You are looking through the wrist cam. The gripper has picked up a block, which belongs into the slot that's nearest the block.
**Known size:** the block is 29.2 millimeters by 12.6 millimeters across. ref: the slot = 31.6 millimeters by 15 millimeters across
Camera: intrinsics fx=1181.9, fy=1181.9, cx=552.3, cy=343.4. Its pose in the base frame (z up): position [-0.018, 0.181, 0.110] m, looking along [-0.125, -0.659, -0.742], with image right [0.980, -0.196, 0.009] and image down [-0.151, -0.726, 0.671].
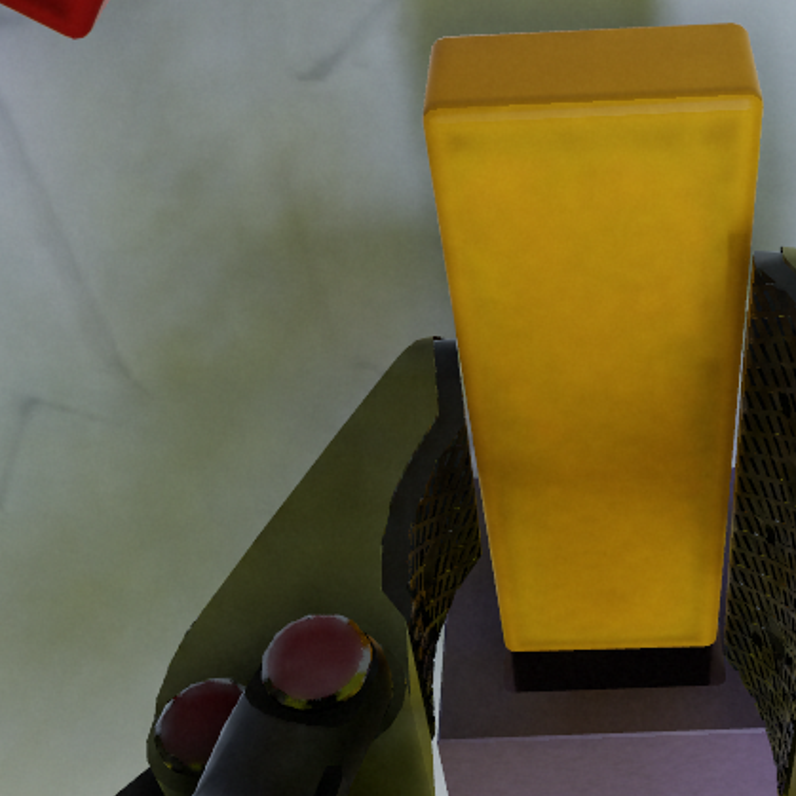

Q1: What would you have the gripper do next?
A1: Swing the block's rear end 4 degrees away from the camera, pivoting on its leading end. Then slide it straight in.
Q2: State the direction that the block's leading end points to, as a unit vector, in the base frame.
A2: [-0.14, -0.99, -0.06]
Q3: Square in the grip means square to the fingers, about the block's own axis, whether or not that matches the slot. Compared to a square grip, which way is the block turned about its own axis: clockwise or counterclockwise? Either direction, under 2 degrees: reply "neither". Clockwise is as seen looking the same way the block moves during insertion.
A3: neither
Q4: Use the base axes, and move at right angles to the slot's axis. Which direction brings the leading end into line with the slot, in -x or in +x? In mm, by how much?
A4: 0.4 mm +x
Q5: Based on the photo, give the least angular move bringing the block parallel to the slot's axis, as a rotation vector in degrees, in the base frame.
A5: [-3, 1, -1]
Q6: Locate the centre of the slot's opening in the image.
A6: [612, 643]
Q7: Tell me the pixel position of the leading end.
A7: [609, 612]
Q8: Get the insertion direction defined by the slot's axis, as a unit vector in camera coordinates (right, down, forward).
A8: [0.04, 0.74, 0.67]
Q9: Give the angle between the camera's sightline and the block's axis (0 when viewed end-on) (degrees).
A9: 32
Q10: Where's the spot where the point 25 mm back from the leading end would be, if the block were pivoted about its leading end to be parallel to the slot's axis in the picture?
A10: [606, 496]
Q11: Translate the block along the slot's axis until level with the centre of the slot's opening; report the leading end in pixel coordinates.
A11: [609, 643]
